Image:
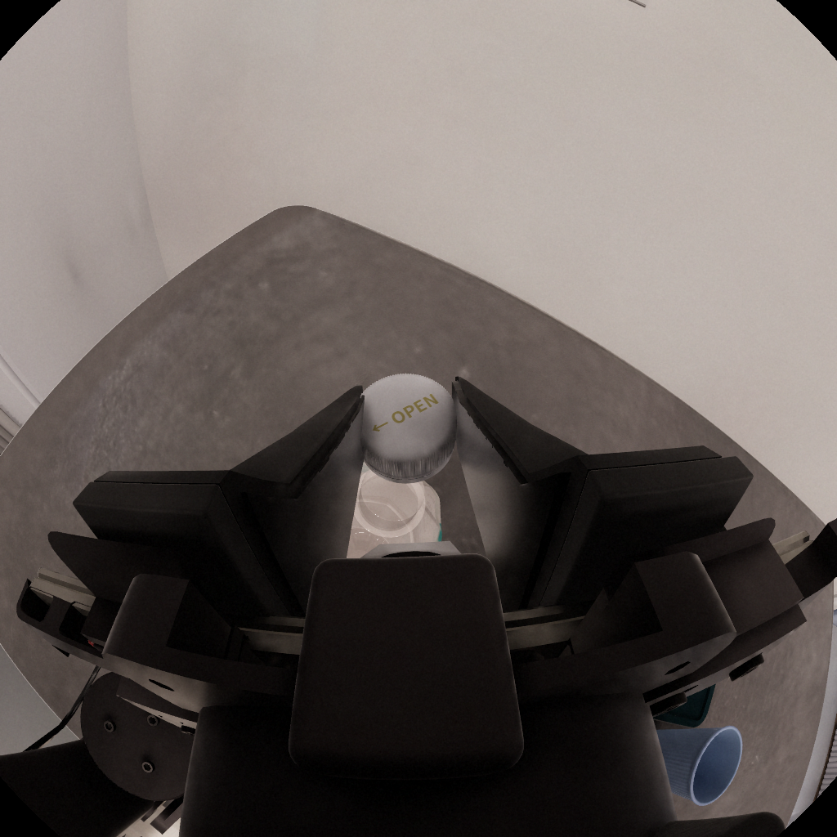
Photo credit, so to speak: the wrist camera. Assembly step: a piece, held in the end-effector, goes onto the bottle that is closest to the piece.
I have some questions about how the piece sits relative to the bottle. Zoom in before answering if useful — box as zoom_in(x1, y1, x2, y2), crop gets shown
zoom_in(290, 370, 500, 580)
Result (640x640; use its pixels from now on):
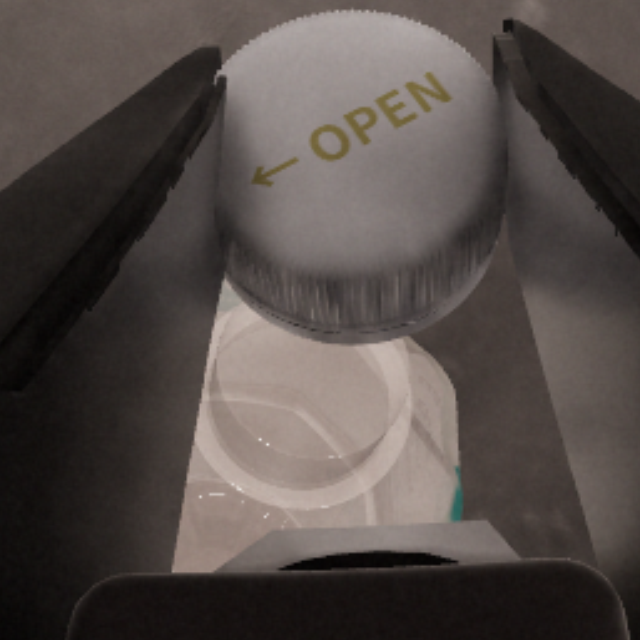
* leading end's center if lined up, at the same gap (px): (359, 261)
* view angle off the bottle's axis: 21°
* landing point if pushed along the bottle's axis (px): (311, 322)
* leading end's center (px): (354, 211)
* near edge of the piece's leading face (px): (302, 339)
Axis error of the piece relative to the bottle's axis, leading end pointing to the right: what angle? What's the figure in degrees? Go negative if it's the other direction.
13
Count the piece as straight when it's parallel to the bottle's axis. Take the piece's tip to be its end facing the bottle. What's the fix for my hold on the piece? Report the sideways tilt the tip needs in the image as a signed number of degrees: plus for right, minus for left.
-13°
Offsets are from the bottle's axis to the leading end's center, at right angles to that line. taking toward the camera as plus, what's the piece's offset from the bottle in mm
-5.1 mm
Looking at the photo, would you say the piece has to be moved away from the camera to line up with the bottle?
No
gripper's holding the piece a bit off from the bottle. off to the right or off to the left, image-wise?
to the left
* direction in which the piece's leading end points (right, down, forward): [0.02, 0.54, 0.84]
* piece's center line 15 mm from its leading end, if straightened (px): (383, 138)
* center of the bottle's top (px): (314, 364)
